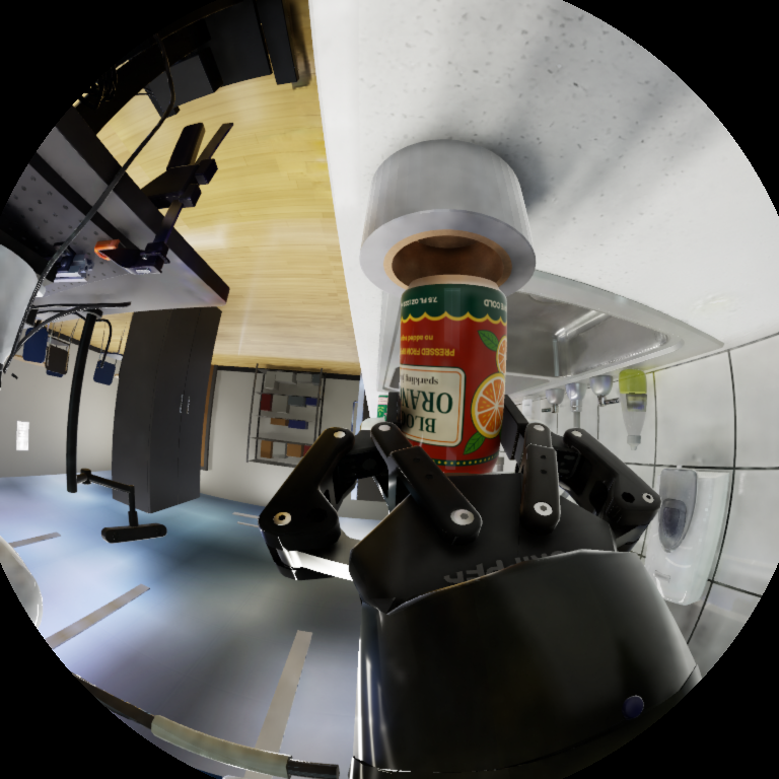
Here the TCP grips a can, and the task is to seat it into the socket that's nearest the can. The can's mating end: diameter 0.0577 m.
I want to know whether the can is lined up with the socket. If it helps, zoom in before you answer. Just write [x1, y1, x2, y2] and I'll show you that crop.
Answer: [260, 100, 720, 560]
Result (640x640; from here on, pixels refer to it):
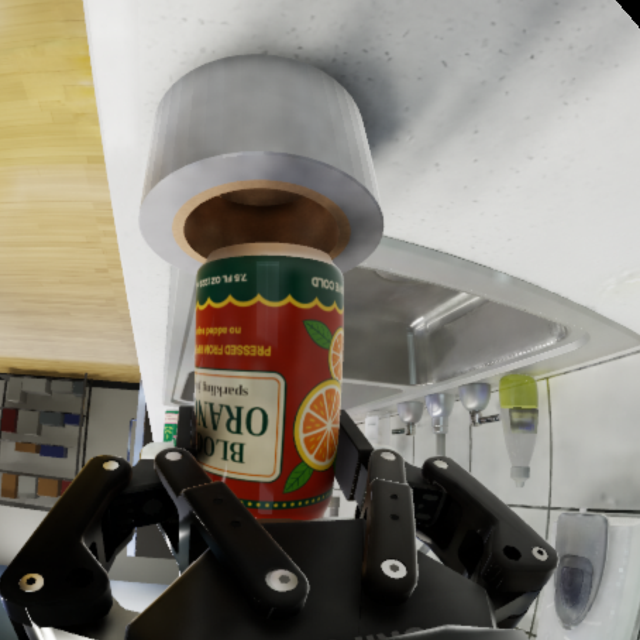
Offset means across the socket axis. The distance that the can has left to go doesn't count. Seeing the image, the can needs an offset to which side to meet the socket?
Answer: The left
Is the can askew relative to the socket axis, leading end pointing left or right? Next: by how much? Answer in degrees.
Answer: 0.0°
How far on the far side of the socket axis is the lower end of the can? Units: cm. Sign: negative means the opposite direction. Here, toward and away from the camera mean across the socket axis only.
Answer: -0.02
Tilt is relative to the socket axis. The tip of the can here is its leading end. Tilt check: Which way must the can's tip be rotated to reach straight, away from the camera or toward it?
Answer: The tip must be rotated 16.1° away from the camera.
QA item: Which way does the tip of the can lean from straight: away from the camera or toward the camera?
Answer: The tip leans 16.1° toward the camera.
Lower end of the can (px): [269, 257]
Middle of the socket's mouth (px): [261, 236]
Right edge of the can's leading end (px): [331, 259]
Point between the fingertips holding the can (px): [261, 424]
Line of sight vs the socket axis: 57.6°
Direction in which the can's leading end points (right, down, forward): [0.02, -0.99, -0.12]
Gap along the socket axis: 1.00 cm
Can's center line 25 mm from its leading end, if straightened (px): [269, 315]
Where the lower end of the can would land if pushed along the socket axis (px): [269, 236]
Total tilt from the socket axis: 16.1°
